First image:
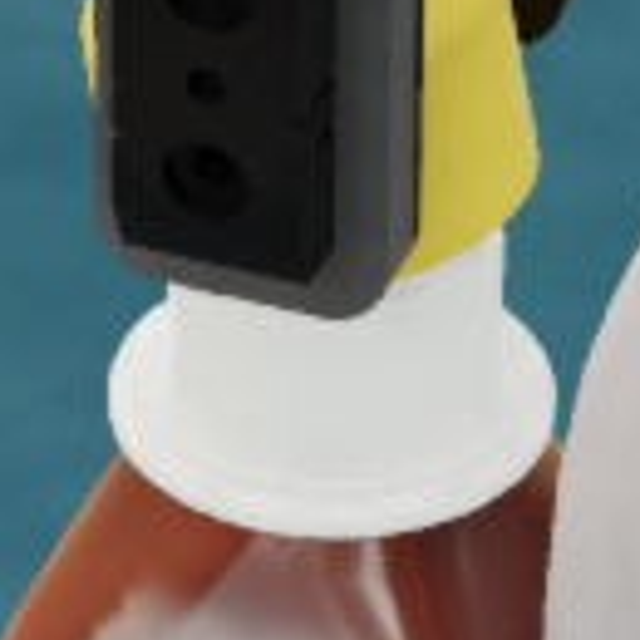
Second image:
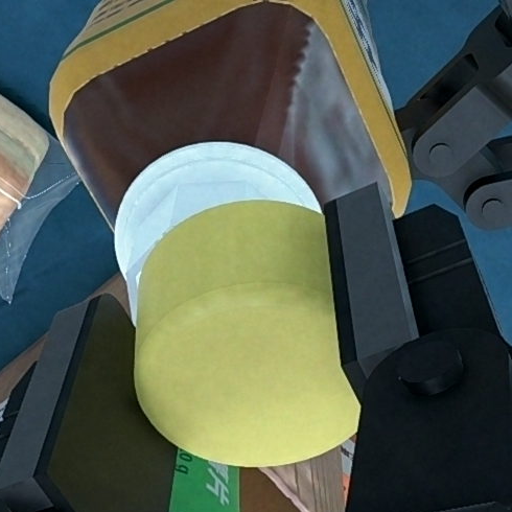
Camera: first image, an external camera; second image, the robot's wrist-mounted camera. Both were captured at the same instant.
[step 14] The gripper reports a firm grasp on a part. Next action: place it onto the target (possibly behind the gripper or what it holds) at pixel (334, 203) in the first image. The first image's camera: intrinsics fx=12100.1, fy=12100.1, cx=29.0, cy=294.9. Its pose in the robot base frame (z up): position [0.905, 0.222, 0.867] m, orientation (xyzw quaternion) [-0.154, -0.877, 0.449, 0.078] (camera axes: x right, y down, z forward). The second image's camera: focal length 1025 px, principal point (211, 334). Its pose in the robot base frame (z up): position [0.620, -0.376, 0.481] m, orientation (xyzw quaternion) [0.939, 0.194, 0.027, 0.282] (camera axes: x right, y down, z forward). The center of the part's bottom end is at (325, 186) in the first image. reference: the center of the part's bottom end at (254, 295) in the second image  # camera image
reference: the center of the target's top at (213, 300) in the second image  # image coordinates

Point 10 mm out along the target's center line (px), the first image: (336, 90)
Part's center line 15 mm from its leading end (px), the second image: (259, 375)
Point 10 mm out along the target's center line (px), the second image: (209, 339)
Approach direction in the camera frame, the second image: [0.06, -0.54, 0.84]
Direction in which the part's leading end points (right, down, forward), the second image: [-0.01, -0.67, 0.74]
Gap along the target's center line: 7.0 mm
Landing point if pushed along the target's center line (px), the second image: (256, 269)
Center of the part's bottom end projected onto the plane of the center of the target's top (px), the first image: (324, 266)
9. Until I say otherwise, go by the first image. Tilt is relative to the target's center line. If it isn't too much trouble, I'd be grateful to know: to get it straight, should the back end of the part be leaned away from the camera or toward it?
Toward
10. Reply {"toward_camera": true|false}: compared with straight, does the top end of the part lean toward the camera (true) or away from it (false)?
{"toward_camera": false}
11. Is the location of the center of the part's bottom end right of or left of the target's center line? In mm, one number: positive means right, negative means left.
-0.7
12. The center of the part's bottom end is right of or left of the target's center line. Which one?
Left
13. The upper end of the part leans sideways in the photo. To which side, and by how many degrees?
Left, 9°
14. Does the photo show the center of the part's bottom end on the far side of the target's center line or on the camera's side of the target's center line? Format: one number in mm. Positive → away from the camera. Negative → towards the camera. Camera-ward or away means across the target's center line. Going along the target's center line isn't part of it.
-7.8
